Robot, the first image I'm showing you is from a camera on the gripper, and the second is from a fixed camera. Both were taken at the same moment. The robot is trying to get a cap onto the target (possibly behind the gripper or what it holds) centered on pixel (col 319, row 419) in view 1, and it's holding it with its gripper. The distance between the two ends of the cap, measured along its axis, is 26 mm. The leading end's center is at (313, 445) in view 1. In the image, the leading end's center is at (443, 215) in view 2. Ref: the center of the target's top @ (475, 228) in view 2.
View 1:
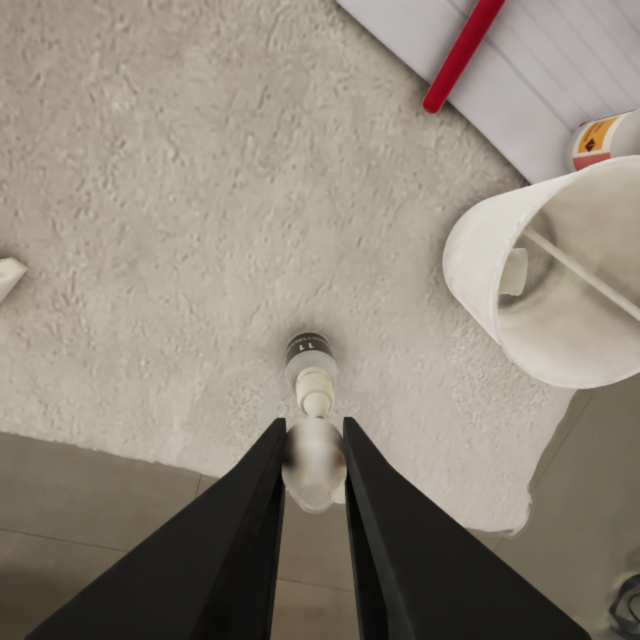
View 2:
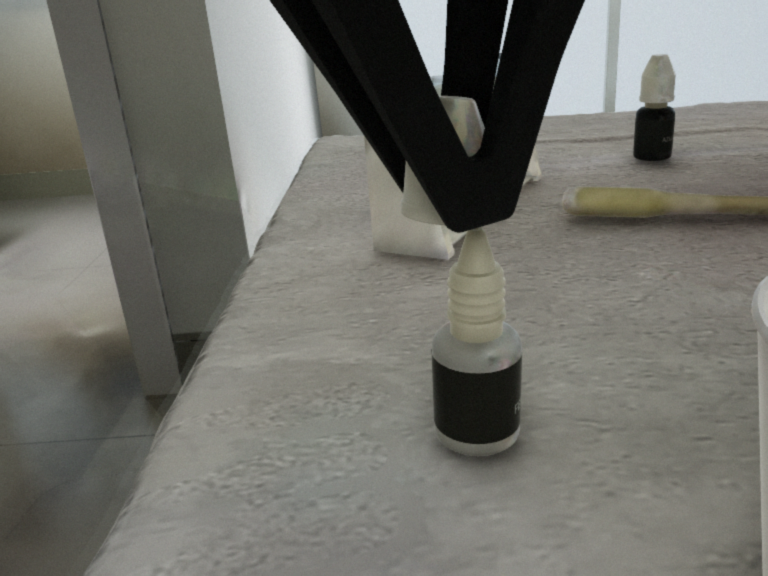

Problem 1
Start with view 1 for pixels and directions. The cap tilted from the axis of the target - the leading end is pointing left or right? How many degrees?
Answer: right, 1 deg
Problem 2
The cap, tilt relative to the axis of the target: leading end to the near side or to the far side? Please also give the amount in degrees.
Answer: far side, 9 deg
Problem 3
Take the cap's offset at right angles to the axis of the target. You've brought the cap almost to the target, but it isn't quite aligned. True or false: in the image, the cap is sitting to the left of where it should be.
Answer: True
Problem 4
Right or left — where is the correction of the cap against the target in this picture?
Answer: Right
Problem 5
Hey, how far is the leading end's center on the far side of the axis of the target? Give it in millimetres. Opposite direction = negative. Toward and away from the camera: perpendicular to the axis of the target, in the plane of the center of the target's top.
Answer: 6.8
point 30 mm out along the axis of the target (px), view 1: (326, 491)
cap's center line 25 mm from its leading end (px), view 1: (315, 497)
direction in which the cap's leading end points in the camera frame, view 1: [-0.04, -0.17, 0.98]
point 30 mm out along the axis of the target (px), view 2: (472, 93)
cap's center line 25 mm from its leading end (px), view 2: (453, 100)
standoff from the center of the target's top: 3.8 mm
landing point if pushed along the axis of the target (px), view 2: (443, 231)
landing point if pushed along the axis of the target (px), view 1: (312, 437)
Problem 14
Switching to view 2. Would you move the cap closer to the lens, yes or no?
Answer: No
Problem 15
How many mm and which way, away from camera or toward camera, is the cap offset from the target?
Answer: 0.8 mm toward the camera.
